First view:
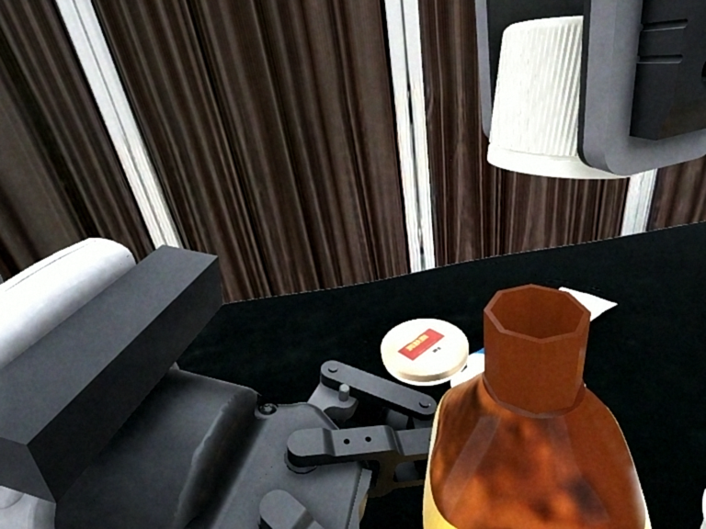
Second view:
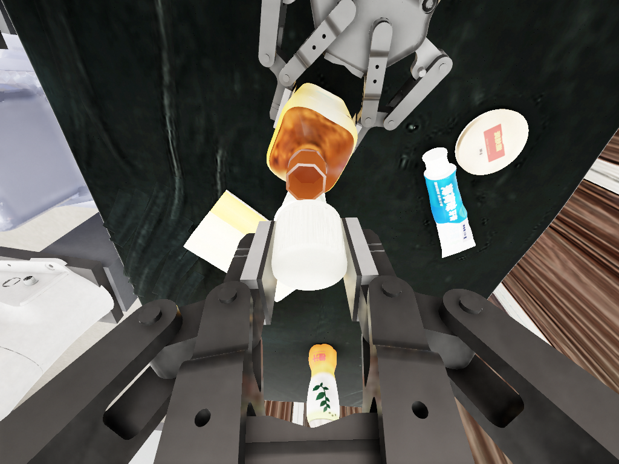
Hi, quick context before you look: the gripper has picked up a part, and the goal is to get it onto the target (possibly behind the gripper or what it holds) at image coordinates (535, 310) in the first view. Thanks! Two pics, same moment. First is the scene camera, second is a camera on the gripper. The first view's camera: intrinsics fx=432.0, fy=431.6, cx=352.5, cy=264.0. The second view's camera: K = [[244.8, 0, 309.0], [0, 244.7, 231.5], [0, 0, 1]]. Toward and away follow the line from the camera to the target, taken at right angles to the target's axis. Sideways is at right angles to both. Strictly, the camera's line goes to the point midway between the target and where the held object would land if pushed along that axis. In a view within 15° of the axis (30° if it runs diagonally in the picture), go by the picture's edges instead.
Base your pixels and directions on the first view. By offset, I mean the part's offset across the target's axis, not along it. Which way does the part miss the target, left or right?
right
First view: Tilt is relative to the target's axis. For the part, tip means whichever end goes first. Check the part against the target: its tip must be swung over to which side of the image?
Right
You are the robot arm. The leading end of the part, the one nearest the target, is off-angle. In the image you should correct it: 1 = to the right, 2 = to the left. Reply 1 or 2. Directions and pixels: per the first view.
1
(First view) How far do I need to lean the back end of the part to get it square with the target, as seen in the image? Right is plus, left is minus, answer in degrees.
-6.2°
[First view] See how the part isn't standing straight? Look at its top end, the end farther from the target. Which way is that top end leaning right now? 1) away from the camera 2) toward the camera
1
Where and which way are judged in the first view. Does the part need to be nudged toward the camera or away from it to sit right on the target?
Toward it
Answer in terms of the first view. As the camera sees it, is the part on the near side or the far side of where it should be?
the far side
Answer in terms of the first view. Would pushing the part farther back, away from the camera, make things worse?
Yes
